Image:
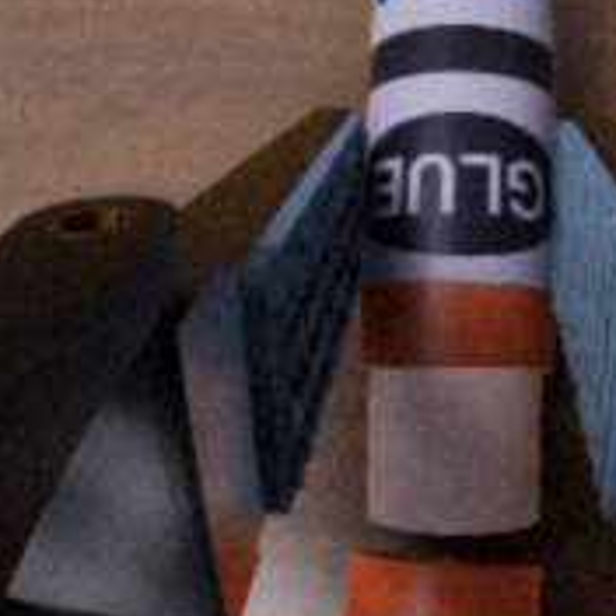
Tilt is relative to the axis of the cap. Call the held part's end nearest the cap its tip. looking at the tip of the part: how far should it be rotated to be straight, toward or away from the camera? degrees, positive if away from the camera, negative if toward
-11°
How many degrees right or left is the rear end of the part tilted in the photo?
4° left.
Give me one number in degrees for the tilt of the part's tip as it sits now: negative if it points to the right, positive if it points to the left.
-4°
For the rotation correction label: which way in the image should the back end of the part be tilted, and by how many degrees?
Right, 4°
